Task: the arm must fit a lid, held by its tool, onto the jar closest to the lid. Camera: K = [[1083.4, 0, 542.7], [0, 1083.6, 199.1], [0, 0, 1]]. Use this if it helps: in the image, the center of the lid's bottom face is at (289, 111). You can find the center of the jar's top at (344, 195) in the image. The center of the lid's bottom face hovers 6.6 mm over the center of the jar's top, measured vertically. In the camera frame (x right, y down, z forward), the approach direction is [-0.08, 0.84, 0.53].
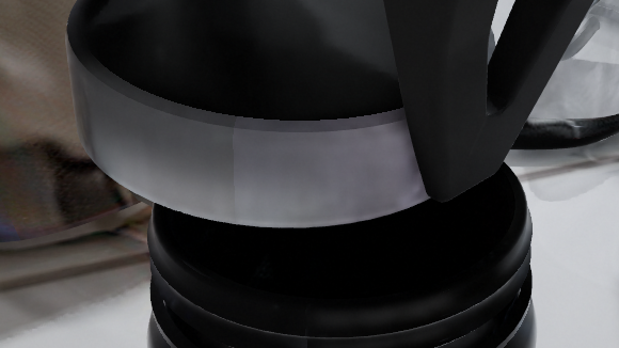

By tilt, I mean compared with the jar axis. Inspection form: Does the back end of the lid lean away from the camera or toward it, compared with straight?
The back end leans 3° toward the camera.
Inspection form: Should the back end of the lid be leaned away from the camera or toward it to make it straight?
The back end should be leaned 3° away from the camera.
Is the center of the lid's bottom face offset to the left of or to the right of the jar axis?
left
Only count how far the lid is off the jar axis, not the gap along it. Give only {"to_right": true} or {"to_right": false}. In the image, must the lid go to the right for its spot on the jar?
{"to_right": true}
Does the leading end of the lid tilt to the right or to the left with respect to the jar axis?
left
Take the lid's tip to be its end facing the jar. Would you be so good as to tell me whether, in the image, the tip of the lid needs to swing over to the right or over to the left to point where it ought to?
It needs to swing 3° over to the right.
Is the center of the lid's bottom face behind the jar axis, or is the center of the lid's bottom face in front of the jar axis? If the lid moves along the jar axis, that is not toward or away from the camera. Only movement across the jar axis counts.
behind
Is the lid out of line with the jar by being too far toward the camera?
No
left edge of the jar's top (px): (150, 202)
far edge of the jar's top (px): (338, 108)
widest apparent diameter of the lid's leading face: 411 px
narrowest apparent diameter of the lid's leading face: 207 px
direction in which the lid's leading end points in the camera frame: [-0.14, 0.81, 0.57]
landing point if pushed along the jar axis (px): (291, 146)
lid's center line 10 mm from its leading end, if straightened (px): (287, 55)
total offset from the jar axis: 0.0179 m
